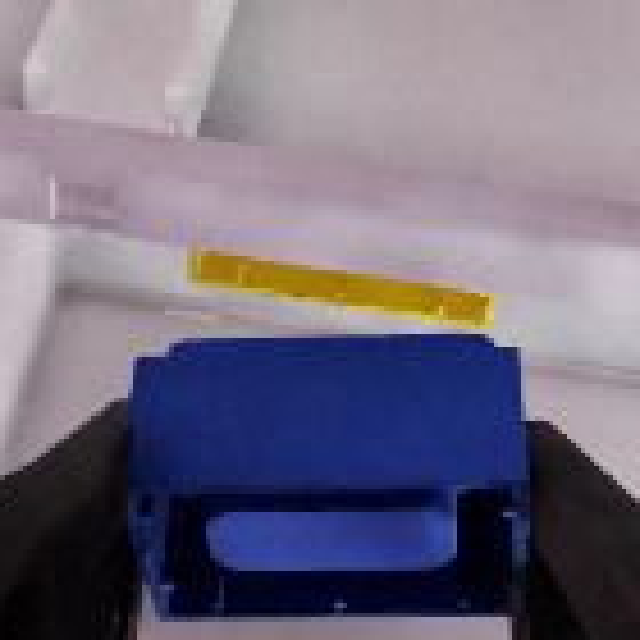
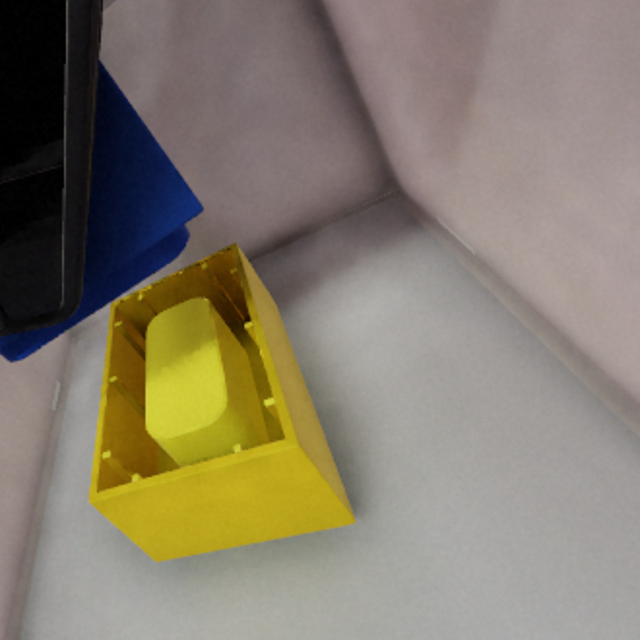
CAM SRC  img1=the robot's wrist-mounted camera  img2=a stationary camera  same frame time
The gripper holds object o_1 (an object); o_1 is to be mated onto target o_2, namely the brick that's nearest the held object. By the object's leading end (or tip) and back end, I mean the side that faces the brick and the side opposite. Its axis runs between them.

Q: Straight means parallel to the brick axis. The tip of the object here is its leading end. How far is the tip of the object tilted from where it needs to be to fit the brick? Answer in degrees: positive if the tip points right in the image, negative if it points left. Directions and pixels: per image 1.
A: -5°
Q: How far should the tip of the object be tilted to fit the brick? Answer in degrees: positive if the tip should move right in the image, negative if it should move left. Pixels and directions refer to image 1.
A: +5°
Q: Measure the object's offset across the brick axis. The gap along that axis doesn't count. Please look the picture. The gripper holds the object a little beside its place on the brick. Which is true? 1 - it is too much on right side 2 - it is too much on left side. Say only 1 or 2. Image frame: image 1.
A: 1
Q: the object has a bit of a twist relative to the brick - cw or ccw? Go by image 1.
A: ccw
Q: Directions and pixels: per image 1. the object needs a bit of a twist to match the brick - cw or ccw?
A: cw
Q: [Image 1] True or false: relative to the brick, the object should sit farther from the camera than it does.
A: True
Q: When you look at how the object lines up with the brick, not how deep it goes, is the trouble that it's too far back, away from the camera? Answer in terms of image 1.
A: No
